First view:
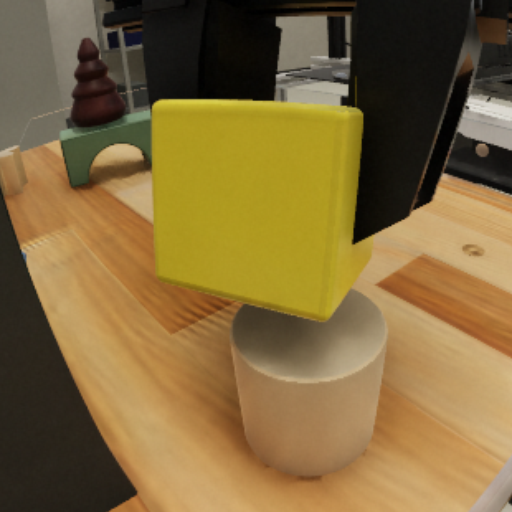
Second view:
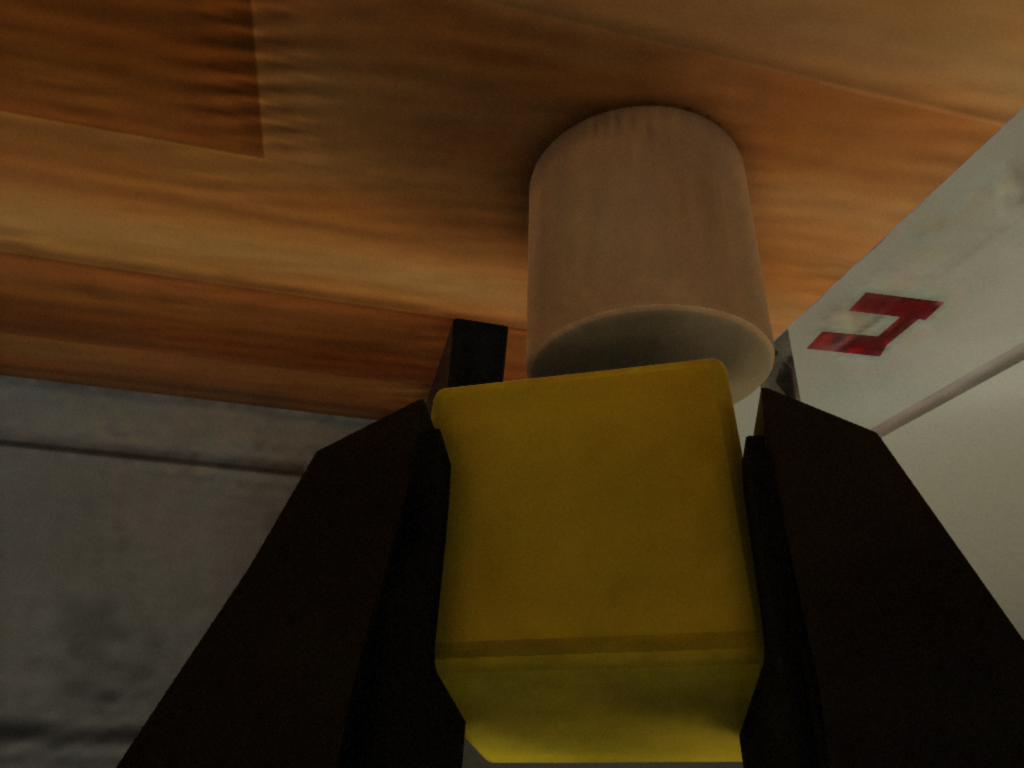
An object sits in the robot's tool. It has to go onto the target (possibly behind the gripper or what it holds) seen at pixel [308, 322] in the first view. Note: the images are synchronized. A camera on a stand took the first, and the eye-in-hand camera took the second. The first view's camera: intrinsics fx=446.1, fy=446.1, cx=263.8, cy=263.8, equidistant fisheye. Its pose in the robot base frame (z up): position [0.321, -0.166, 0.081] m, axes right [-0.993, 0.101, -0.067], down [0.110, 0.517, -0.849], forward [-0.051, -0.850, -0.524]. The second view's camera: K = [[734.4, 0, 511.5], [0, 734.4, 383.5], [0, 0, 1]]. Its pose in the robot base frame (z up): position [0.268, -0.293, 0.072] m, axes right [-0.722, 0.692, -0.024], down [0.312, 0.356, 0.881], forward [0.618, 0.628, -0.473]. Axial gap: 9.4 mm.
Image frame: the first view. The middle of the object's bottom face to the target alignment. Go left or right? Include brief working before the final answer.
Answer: Leading end at (272,271), target at (308,322)
Gap along the axis ≈ 9.4 mm
Pushed straight on, it lands at (275,313)
Its miss has a component of 32.5 px left
Scale that way ≈ 5.47 px/mm
Offset = 32.5 / 5.47 = 5.9 mm
So: Right

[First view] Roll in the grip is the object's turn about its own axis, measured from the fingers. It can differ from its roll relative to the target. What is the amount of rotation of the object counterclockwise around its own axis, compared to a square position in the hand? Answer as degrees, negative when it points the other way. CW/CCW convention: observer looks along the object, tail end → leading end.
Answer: 5

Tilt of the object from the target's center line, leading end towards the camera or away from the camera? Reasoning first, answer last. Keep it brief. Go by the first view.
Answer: If it were straight, the object would be seen about 57° from end-on
It's seen about 68° from end-on
Its tail end leans 68 - 57 = 11° away from the camera, so its leading end points towards the camera
So: Towards

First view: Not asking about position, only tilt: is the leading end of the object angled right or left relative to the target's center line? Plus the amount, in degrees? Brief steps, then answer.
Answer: Leading end at (272,271)
20 mm back along its center line: (278,156)
If it were straight, that would be at (265,161)
The difference has a component of 13.3 px right
At about 6.37 px/mm, that's 13.3 / 6.37 = 2.1 mm
Its tail end leans asin(2.1 / 20) = 6° that way, so its leading end points left
So: Left, 6°

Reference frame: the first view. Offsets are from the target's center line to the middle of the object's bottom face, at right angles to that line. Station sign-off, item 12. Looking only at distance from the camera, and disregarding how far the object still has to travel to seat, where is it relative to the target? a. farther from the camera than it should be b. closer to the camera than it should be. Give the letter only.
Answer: a

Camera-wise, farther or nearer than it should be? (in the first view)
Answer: Farther
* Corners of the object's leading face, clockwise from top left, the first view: (152,283), (238,235), (372,260), (327,327)
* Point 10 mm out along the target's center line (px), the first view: (307,276)
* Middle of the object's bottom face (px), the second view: (593,453)
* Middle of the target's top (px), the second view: (647,377)
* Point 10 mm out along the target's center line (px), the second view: (653,455)
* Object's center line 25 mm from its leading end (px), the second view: (599,678)
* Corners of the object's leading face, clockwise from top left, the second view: (431,383), (724,349), (727,511), (500,527)
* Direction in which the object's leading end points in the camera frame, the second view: [0.05, -0.76, 0.65]
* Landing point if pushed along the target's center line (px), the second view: (591,380)
